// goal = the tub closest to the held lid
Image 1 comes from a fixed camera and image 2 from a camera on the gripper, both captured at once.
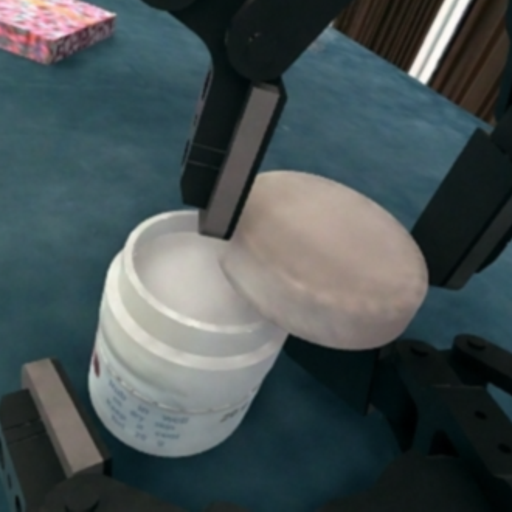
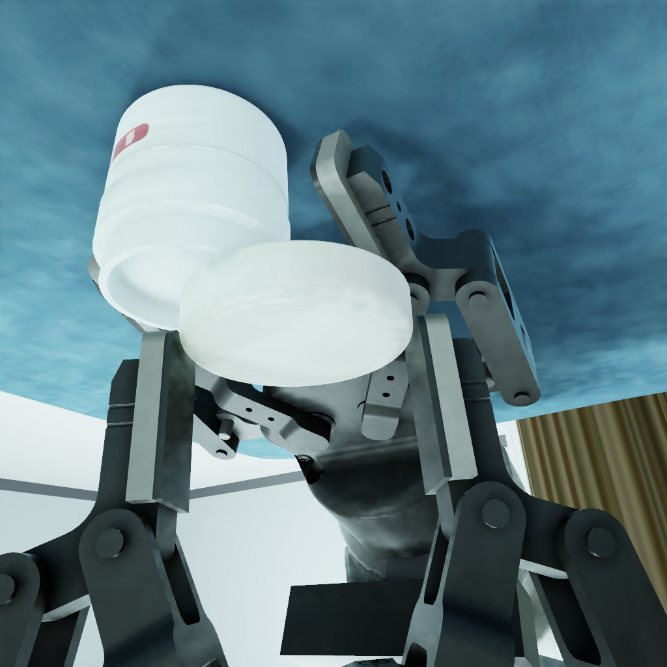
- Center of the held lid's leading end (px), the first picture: (315, 263)
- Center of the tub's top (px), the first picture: (213, 263)
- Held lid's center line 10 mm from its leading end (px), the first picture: (330, 235)
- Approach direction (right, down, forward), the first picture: [-0.33, 0.80, 0.50]
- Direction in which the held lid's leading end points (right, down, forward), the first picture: [-0.34, 0.79, 0.51]
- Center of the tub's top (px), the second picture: (193, 295)
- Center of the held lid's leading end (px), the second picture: (297, 305)
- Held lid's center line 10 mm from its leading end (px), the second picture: (298, 342)
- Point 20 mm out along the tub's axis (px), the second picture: (187, 369)
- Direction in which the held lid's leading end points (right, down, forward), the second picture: [-0.06, -0.90, 0.42]
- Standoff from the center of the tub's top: 4.8 mm
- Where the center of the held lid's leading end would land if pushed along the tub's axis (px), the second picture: (296, 288)
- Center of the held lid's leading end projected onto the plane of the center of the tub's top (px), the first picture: (308, 277)

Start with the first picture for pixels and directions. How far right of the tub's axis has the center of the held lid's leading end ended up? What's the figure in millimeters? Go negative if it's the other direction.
+24.0

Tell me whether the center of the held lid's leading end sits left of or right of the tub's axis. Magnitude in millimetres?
Right, 24.0 mm

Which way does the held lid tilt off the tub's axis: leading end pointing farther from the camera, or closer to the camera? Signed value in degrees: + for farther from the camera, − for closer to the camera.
+1

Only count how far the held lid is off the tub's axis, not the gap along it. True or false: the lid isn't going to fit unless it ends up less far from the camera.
True

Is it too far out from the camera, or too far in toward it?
Too far out from the camera, 10.5 mm.

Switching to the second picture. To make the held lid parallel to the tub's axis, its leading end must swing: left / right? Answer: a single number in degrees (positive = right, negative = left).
+1

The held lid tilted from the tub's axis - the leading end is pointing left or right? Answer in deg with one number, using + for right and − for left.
-1
